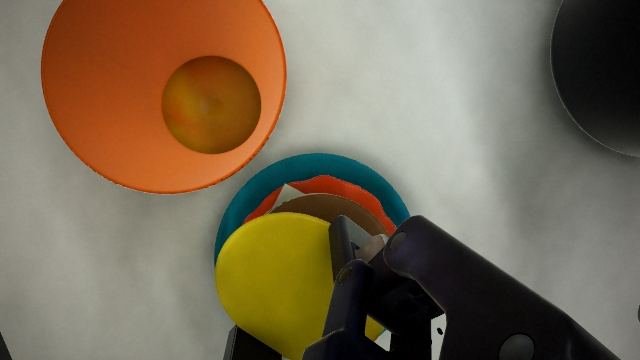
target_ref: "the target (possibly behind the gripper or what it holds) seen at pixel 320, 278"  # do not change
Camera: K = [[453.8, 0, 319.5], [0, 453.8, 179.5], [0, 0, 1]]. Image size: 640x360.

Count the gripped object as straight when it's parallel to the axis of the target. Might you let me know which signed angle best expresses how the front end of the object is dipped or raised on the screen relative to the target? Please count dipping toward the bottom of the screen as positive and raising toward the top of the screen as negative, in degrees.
-16°

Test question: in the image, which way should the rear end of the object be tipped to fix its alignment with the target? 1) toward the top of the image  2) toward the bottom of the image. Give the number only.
1

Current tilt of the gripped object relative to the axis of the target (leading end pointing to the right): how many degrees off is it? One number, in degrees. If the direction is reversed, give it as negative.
-1
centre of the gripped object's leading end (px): (302,289)
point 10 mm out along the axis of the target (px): (321,284)

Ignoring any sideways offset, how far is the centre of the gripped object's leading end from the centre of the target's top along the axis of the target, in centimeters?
Can't tell exactly from nearly end-on: roughly 0.1 to 2.2 cm. A look from the side would help.
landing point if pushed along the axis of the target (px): (301,278)
